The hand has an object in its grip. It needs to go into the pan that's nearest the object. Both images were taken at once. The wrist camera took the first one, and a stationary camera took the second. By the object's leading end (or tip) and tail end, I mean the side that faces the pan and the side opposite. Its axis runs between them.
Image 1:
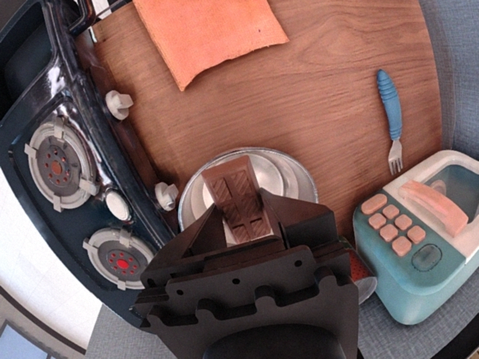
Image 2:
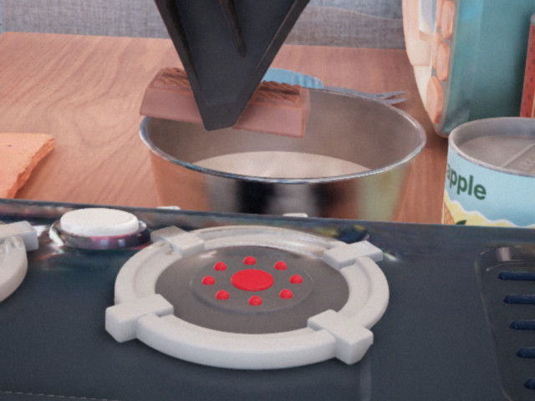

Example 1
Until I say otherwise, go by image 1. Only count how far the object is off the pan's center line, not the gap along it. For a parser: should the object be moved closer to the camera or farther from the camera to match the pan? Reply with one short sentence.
It should be moved farther from the camera.
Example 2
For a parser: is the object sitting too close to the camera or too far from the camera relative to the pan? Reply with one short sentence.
It is too close to the camera.
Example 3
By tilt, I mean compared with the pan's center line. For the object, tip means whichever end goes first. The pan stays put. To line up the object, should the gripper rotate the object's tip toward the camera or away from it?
Rotate the tip 5° away from the camera.
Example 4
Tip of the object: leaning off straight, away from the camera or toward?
Toward
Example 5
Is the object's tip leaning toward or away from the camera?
It's leaning toward the camera.
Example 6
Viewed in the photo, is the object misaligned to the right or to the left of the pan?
Left
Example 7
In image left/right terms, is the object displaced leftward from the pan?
Yes
